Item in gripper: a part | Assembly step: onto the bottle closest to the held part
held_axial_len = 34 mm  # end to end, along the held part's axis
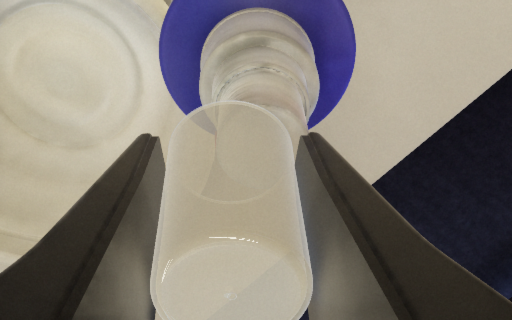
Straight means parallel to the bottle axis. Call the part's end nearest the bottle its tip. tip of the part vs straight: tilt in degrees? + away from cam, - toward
-5.1°
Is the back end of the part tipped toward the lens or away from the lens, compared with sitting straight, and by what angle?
Away from the lens, 5.1°
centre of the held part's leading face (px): [230, 154]
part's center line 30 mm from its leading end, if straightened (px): [228, 261]
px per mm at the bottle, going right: 5.5
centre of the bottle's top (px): [263, 150]
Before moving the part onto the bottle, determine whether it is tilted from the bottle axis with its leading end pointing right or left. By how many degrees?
left, 0.6°
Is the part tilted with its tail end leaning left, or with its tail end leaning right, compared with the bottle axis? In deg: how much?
right, 0.6°
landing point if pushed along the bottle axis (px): [230, 150]
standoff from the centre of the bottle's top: 1.6 mm
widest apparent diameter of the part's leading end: 125 px
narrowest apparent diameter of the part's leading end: 103 px
